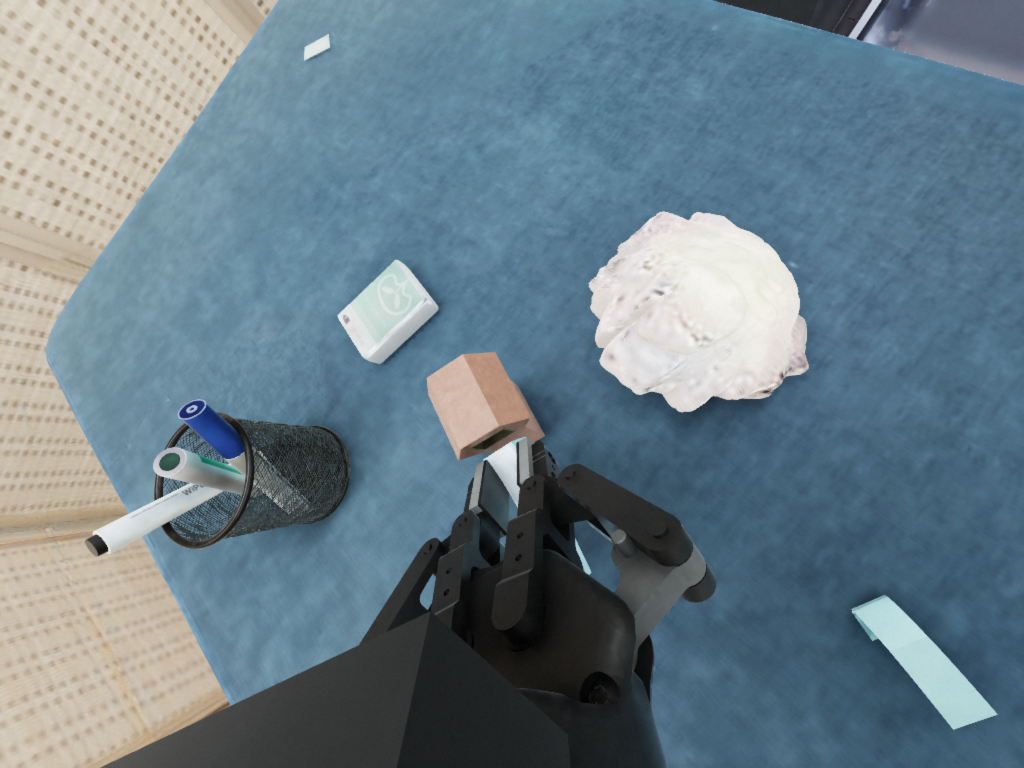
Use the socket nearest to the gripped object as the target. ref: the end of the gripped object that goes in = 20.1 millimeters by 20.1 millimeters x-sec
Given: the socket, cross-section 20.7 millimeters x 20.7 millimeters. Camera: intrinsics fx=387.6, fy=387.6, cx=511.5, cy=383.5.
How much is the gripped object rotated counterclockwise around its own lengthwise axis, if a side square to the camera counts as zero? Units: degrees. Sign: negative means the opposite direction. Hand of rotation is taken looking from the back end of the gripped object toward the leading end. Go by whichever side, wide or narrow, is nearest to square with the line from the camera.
30

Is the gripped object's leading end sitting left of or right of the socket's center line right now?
Right

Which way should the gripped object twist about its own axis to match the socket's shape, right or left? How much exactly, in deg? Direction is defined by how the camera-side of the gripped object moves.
Right, 13 degrees

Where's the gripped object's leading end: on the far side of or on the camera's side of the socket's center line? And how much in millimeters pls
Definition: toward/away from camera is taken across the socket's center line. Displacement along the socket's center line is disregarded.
Unclear from this view: somewhere between 10 mm to the camera's side and 2 mm to the far side. A closer look or another angle would help.
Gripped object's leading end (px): [505, 446]
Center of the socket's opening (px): [493, 439]
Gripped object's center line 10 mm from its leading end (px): [513, 462]
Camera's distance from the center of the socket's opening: 21.8 cm
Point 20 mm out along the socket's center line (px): [510, 472]
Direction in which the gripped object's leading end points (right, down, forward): [-0.44, -0.85, 0.29]
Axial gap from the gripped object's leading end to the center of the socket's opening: 6 mm
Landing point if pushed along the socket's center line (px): [500, 435]
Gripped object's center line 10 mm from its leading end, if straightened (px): [513, 462]
